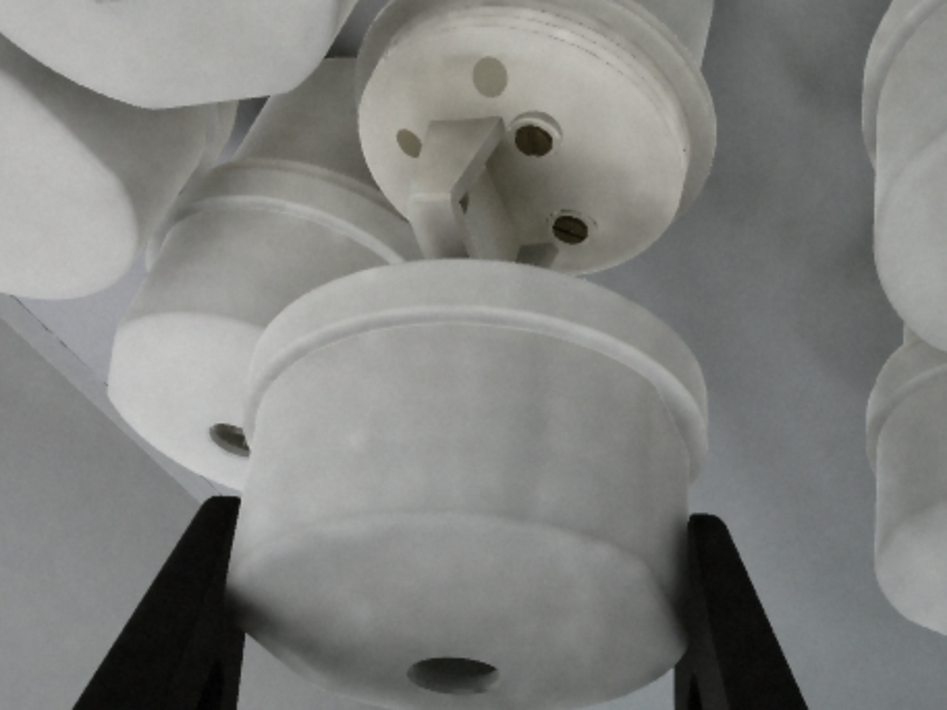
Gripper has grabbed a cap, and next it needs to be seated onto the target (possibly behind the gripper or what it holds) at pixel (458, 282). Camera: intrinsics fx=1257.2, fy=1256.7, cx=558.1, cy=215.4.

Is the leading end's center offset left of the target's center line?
No

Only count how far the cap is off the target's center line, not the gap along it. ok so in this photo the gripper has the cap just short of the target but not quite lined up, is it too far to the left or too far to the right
too far to the right

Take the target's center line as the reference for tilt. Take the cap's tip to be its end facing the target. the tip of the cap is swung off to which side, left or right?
left

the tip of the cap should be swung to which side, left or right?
right

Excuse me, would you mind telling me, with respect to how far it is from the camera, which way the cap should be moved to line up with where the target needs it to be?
Nearer the camera
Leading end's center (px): (479, 399)
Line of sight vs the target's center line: 52.1°
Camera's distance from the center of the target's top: 15.0 cm
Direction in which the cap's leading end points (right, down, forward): [0.03, -0.75, 0.66]
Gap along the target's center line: 14.2 mm
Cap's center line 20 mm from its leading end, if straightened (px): (428, 559)
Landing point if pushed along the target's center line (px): (510, 304)
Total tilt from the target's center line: 10.8°
